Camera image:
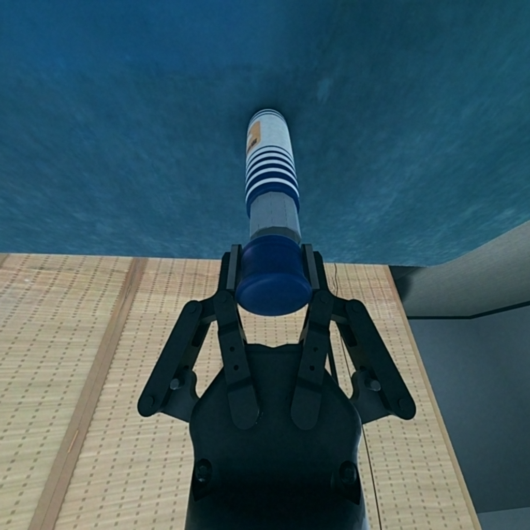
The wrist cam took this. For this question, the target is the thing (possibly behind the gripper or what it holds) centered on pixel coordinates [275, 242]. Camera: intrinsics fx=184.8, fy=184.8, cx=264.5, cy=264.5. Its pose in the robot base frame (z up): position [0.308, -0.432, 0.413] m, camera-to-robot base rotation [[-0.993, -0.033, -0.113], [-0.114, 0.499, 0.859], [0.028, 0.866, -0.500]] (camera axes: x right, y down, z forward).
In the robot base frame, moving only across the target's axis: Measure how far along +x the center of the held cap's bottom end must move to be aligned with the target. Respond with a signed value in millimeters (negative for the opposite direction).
-2.9
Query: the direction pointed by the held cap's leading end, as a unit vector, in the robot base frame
[-0.03, 0.19, -0.98]
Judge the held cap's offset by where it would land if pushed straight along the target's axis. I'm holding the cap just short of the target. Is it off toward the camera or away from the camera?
It's off away from the camera.
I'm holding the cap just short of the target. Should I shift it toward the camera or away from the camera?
I should shift it toward the camera.
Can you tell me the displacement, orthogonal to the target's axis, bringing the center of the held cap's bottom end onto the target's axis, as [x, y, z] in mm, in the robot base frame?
[-2.9, -4.7, 0.0]
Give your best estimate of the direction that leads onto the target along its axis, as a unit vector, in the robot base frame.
[0.00, 0.00, -1.00]
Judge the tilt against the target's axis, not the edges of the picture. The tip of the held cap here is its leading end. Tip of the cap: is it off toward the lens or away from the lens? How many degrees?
Away from the lens, 11.2°
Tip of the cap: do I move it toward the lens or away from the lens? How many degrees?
Toward the lens, 11.2°
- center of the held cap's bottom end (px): (271,257)
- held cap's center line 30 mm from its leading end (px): (273,290)
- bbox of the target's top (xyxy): [249, 224, 301, 256]
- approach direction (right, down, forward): [-0.03, -0.87, 0.50]
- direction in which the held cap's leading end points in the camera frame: [-0.02, -0.75, 0.66]
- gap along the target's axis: 11.6 mm
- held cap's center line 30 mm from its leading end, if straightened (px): (273,294)
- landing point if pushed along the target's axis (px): (270,245)
